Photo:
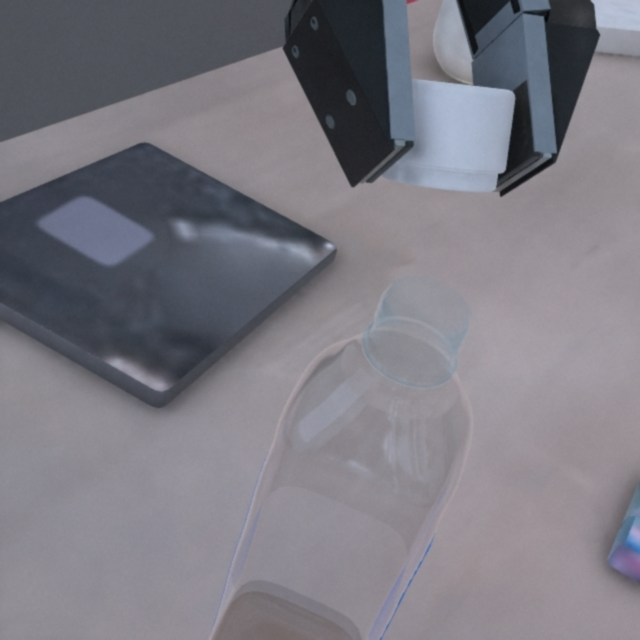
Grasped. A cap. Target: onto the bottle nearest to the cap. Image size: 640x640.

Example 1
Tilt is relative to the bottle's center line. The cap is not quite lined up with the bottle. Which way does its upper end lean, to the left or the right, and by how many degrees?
To the left, 13°

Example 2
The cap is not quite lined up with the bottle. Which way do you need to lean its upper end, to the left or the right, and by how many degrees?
To the right, 13°

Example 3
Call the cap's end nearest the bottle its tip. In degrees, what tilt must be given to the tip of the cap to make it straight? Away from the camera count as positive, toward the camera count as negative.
+23°

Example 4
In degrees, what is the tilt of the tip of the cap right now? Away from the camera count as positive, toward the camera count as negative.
-23°

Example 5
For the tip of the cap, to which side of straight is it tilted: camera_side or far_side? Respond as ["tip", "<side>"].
["tip", "camera_side"]

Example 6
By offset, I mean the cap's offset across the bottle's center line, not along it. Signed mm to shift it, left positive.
-9.8 mm

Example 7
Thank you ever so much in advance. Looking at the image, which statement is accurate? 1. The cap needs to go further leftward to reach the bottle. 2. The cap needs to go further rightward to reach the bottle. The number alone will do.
2

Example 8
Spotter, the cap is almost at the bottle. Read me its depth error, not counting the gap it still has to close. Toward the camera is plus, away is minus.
+3.7 mm

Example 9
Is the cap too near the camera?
Yes
